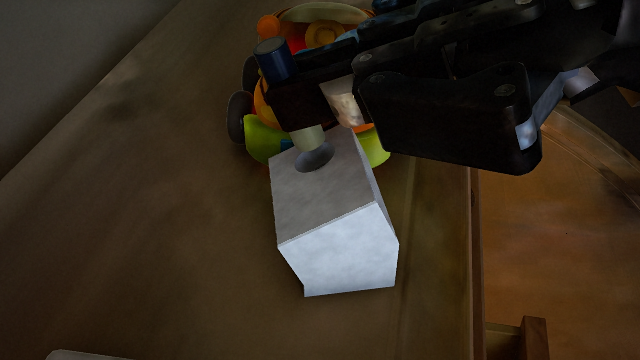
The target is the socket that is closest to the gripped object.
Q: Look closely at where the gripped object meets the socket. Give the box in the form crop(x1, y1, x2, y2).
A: crop(200, 20, 360, 180)
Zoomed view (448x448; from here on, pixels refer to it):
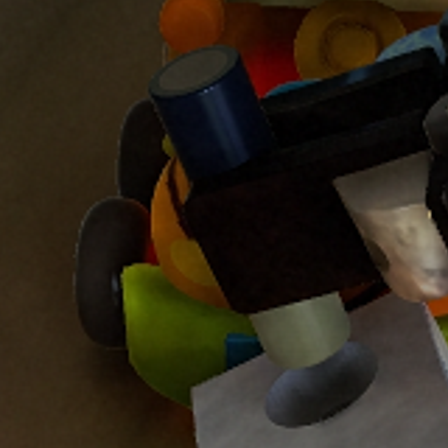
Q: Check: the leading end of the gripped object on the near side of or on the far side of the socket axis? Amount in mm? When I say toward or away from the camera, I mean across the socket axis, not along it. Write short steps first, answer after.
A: Leading end at (312, 347), socket at (321, 384)
Gap along the axis ≈ 2.5 mm
Pushed straight in, it lands at (318, 359)
Its miss has a component of 22.5 px to the far side
Scale that way ≈ 3.27 px/mm
Offset = 22.5 / 3.27 = 6.9 mm
So: Far side, 6.9 mm
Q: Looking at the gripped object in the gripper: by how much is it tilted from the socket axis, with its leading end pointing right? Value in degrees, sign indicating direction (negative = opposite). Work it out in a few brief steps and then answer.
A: Leading end at (312, 347)
50 mm back along its center line: (193, 72)
If it were straight, that would be at (158, 81)
The difference has a component of 34.7 px right
At about 7.11 px/mm, that's 34.7 / 7.11 = 4.9 mm
Its back end leans asin(4.9 / 50) = 6° that way, so its leading end points left
So: -6
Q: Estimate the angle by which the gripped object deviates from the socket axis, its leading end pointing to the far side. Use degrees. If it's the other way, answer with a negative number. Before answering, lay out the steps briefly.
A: If it were straight, the gripped object would be seen about 60° from end-on
It's seen about 57° from end-on
Its back end leans 60 - 57 = 3° to the near side, so its leading end points to the far side
So: +3
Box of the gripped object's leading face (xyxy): [270, 319, 353, 376]
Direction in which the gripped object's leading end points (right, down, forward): [0.32, 0.73, 0.60]
